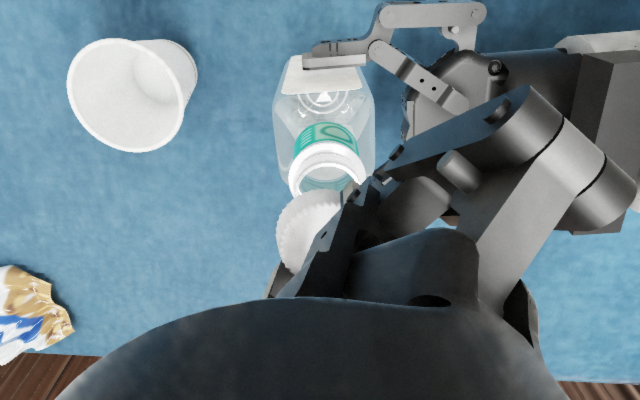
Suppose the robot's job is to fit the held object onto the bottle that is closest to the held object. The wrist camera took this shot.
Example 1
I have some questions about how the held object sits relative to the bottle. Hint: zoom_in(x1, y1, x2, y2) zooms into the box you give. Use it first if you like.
zoom_in(250, 110, 440, 300)
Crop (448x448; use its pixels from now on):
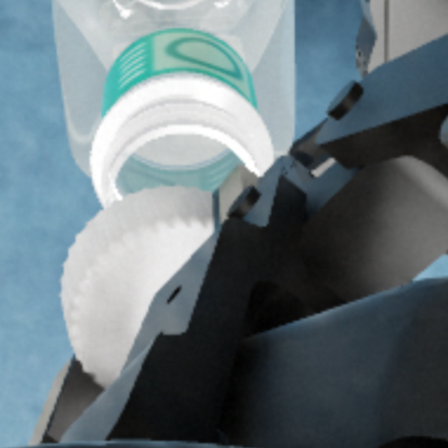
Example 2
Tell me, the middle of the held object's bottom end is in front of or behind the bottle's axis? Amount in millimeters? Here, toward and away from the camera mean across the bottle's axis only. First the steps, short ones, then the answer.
Leading end at (164, 280), bottle at (183, 197)
Gap along the axis ≈ 22.1 mm
Pushed straight on, it lands at (164, 219)
Its miss has a component of 21.9 px away from the viewer
Scale that way ≈ 4.57 px/mm
Offset = 21.9 / 4.57 = 4.8 mm
Answer: behind, 4.8 mm
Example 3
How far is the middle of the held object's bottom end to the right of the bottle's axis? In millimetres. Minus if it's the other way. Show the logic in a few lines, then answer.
Leading end at (164, 280), bottle at (183, 197)
Gap along the axis ≈ 22.1 mm
Pushed straight on, it lands at (164, 219)
Its miss has a component of 19.9 px to the left
Scale that way ≈ 5.17 px/mm
Offset = 19.9 / 5.17 = 3.8 mm
Answer: -3.8
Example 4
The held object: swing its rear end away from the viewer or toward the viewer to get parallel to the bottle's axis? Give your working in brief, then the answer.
Leading end at (164, 280)
10 mm back along its center line: (176, 308)
If it were straight, that would be at (164, 311)
The difference has a component of 3.0 px toward the viewer
At about 5.02 px/mm, that's 3.0 / 5.02 = 0.6 mm
Its rear end leans asin(0.6 / 10) = 3° that way, so its leading end points away from the viewer
Answer: away
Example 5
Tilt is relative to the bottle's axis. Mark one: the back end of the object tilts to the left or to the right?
right
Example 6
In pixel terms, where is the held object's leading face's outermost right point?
(266, 268)
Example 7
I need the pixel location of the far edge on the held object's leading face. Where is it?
(168, 368)
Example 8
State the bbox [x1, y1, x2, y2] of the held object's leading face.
[59, 183, 265, 369]
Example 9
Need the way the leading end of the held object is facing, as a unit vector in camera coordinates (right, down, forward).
[-0.19, -0.41, 0.89]
